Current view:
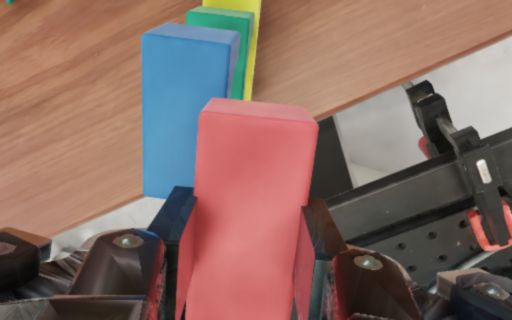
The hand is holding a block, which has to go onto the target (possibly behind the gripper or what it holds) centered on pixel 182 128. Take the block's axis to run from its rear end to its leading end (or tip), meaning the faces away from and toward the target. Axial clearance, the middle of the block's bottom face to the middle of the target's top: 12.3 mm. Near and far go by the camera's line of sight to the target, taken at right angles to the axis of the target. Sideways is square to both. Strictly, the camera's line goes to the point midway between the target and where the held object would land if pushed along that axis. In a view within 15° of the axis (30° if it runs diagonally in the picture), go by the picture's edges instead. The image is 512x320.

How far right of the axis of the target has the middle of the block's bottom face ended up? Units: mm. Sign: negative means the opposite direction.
28.6

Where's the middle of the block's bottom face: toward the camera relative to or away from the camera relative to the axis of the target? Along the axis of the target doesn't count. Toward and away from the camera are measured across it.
away

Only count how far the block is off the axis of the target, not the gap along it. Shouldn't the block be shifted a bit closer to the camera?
Yes

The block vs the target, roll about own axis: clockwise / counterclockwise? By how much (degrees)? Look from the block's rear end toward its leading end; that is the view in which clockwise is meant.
counterclockwise, 1°

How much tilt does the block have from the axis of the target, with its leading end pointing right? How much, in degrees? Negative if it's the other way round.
-1

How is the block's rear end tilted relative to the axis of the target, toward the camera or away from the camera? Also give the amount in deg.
toward, 11°

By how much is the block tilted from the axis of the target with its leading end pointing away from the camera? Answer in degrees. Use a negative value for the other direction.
11
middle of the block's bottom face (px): [248, 192]
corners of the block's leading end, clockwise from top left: [211, 96], [305, 106], [281, 276], [198, 268]
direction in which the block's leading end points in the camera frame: [-0.01, -0.27, 0.96]
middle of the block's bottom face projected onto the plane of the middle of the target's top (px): [251, 174]
